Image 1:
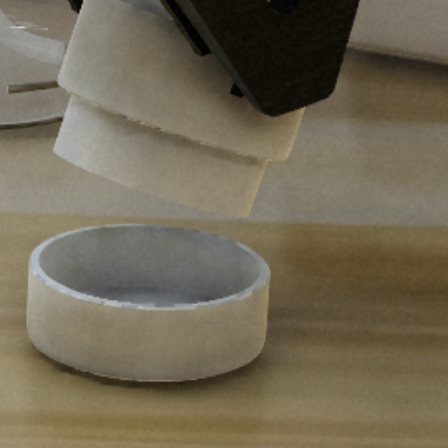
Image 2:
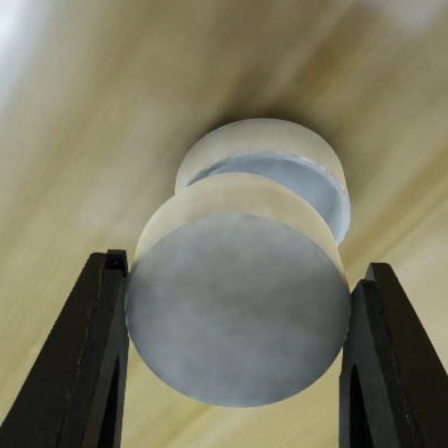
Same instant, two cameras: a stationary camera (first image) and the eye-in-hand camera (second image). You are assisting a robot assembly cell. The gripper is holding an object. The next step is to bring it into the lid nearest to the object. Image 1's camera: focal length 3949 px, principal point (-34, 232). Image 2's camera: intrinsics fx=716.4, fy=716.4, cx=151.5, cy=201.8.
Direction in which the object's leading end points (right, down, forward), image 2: [0.11, -0.37, 0.92]
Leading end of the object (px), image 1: (150, 182)
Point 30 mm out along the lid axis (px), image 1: (160, 59)
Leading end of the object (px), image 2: (235, 248)
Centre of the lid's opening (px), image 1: (149, 264)
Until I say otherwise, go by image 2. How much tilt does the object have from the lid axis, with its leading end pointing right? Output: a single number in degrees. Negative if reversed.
0.3
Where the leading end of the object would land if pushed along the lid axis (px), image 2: (234, 210)
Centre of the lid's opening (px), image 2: (261, 221)
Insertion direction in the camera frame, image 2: [0.06, -0.66, 0.75]
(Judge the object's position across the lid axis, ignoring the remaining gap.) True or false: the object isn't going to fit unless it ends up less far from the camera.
False
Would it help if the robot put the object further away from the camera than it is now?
Yes
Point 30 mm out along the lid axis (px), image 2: (270, 349)
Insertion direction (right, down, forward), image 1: [-0.03, 0.94, 0.34]
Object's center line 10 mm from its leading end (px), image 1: (173, 114)
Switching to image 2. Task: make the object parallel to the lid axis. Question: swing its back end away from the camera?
Yes
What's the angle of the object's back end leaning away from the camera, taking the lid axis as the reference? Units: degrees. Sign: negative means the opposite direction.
-19.9
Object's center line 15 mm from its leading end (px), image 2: (235, 288)
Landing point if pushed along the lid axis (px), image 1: (147, 249)
